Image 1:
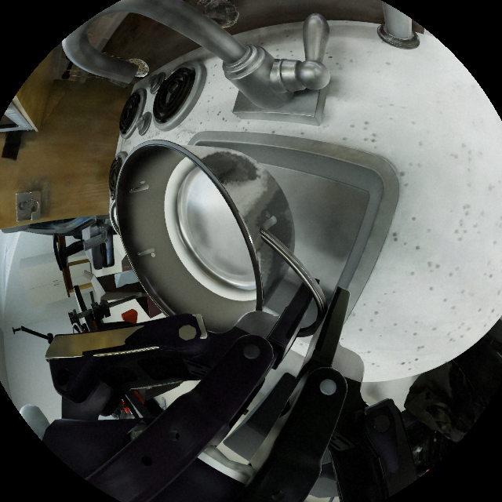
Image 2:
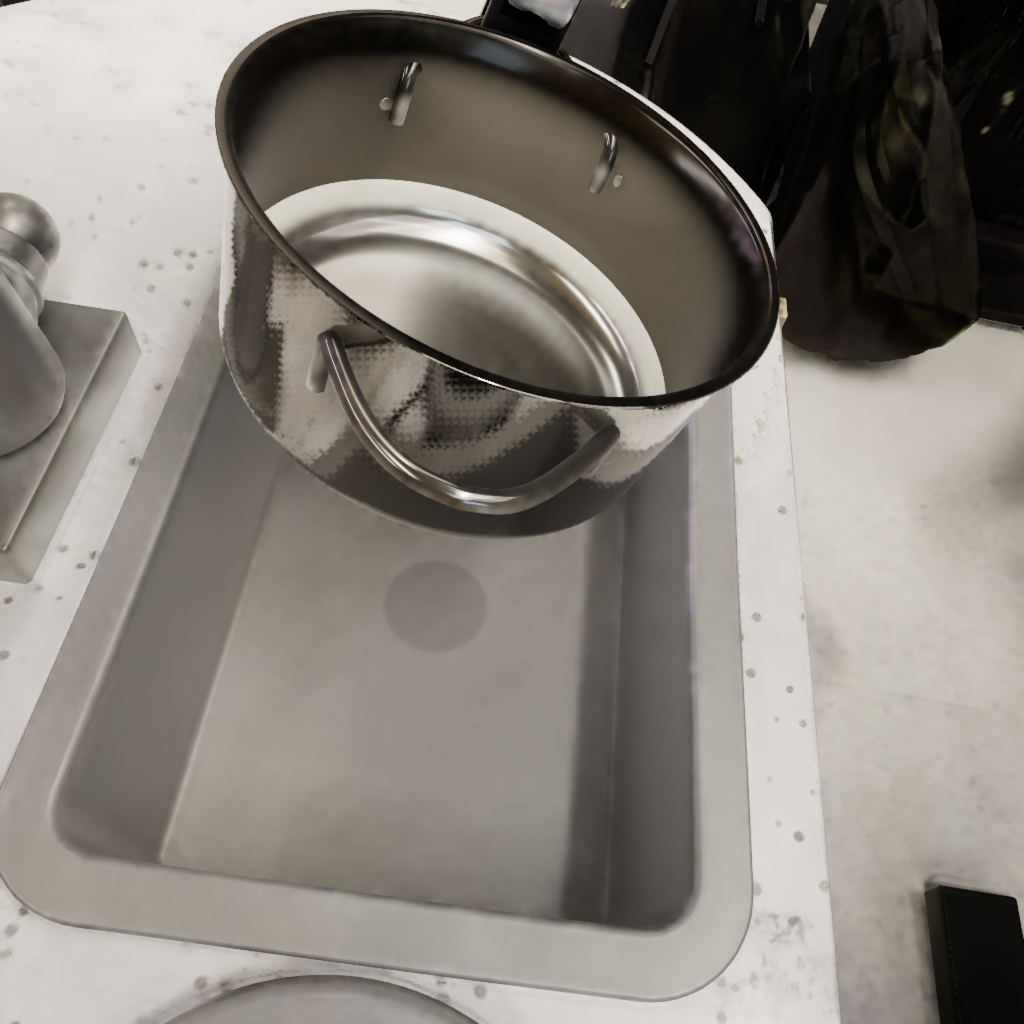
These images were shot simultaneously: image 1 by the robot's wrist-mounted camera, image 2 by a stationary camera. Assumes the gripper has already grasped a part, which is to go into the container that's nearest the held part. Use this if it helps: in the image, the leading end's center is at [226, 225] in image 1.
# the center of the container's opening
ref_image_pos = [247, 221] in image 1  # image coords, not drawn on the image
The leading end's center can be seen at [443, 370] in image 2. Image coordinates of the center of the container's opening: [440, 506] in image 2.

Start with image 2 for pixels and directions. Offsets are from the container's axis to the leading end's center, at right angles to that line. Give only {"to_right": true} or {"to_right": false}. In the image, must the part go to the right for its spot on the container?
{"to_right": true}
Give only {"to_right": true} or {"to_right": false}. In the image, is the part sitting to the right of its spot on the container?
{"to_right": false}
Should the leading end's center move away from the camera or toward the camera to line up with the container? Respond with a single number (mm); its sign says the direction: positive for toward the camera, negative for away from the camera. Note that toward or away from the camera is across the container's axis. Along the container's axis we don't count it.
12.0
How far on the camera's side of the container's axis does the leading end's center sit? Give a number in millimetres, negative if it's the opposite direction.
-12.0
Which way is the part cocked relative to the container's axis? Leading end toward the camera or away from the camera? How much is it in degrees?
Toward, 3°
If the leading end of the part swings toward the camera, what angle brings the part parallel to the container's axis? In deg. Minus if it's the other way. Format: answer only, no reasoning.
-3
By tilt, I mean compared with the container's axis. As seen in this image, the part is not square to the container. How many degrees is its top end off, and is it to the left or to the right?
14 degrees, to the right
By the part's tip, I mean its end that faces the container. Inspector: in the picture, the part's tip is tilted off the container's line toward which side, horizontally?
Left
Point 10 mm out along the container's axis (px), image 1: [242, 222]
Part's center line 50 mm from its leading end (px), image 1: [175, 251]
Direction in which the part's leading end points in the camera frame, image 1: [0.52, -0.40, 0.75]
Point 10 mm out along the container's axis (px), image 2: [441, 487]
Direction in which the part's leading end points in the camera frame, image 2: [-0.34, 0.56, 0.75]
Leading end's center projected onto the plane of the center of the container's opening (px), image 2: [436, 474]
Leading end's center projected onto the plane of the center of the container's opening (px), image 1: [258, 222]
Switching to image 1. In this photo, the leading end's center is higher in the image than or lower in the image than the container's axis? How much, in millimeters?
Lower, 1.6 mm
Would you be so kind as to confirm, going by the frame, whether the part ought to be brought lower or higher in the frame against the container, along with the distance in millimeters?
Higher, 1.6 mm
